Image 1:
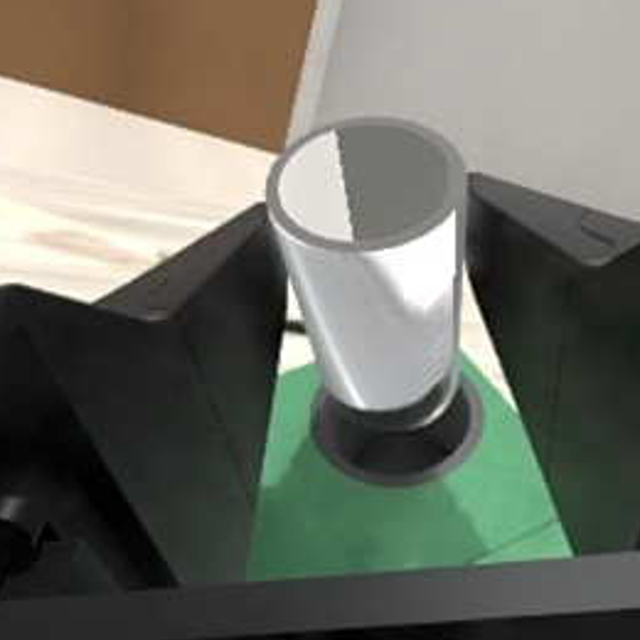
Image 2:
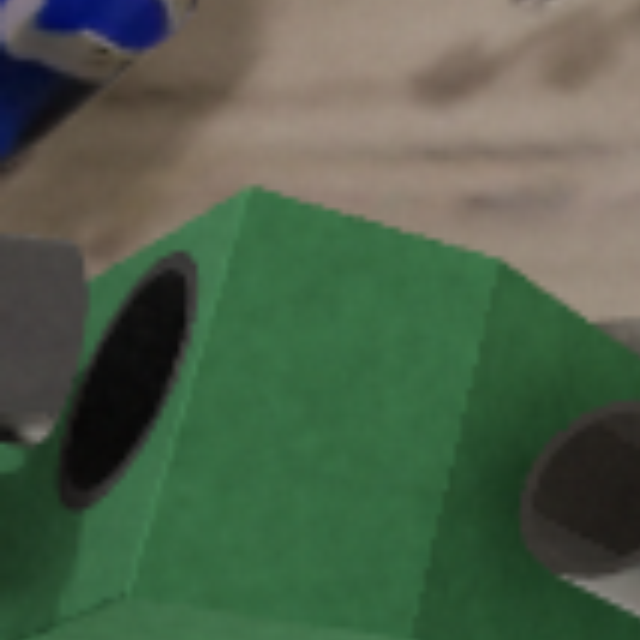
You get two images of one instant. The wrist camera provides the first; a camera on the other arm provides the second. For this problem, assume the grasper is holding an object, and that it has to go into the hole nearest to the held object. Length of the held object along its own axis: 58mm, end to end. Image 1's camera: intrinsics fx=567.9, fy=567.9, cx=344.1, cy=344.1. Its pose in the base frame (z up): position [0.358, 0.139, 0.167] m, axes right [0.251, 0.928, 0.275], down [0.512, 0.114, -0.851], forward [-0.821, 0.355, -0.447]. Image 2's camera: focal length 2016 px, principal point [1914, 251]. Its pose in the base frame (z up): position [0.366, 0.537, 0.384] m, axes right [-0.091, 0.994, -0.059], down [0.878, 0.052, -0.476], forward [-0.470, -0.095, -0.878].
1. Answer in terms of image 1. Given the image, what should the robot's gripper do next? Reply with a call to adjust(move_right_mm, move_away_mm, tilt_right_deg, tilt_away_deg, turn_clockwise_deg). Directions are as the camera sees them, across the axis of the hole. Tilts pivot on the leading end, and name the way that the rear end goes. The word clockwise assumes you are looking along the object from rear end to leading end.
adjust(0.1, -3.0, 0, 11, 0)
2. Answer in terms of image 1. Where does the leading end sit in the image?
[388, 371]
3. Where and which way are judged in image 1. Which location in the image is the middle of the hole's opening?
[393, 410]
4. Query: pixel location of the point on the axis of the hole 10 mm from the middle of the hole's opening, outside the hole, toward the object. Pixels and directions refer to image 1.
[390, 383]
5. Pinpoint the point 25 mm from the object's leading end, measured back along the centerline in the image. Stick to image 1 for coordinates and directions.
[379, 305]
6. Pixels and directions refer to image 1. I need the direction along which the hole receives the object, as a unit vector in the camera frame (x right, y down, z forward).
[0.14, 0.73, 0.67]
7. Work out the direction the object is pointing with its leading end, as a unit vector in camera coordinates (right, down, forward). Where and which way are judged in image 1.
[0.14, 0.59, 0.80]
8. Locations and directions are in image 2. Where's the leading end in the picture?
[51, 342]
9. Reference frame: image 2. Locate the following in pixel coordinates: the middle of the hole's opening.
[127, 378]
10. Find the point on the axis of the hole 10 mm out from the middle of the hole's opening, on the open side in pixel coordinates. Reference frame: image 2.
[53, 362]
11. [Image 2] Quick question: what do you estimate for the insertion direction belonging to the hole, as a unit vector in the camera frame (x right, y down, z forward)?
[0.52, 0.32, 0.79]
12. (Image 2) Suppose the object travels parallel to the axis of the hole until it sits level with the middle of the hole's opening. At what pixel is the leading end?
[134, 361]
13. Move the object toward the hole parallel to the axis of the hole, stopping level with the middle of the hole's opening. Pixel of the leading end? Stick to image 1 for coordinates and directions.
[392, 401]
